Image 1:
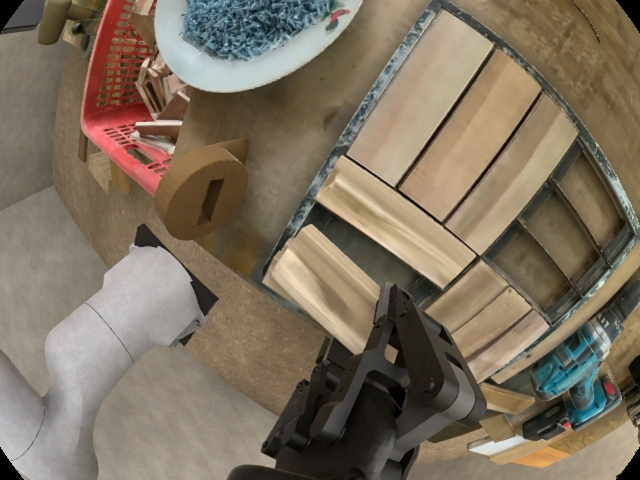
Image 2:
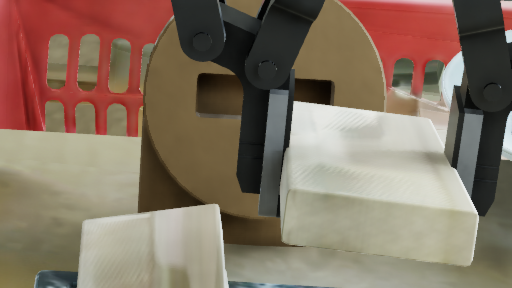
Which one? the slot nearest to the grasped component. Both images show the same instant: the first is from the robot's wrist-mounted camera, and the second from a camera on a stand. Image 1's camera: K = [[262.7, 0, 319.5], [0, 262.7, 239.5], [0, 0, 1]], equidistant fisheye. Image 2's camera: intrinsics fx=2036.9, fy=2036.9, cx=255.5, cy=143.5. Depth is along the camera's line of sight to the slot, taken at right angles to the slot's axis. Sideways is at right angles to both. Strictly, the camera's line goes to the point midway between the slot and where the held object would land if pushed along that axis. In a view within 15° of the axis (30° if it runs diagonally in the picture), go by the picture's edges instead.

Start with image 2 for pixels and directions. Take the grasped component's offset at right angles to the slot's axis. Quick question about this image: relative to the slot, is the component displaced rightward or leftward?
It's displaced rightward.
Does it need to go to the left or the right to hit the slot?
left
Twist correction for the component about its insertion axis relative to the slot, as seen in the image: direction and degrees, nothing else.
counterclockwise 4°
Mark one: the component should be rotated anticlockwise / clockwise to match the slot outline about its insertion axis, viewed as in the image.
anticlockwise
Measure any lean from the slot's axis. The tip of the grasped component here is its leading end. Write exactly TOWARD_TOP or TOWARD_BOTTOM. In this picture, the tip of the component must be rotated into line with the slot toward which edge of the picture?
TOWARD_BOTTOM
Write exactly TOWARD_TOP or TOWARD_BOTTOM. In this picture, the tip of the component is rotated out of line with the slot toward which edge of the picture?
TOWARD_TOP
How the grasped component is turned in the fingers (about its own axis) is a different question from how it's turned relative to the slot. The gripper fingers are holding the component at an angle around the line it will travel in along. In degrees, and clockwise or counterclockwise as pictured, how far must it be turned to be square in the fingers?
2 degrees, counterclockwise
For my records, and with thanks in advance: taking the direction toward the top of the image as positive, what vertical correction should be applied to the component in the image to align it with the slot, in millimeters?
+2.6 mm
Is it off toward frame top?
No
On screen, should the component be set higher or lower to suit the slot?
higher
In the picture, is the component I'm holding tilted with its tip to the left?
No
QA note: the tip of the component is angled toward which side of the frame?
Right
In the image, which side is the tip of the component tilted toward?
Right
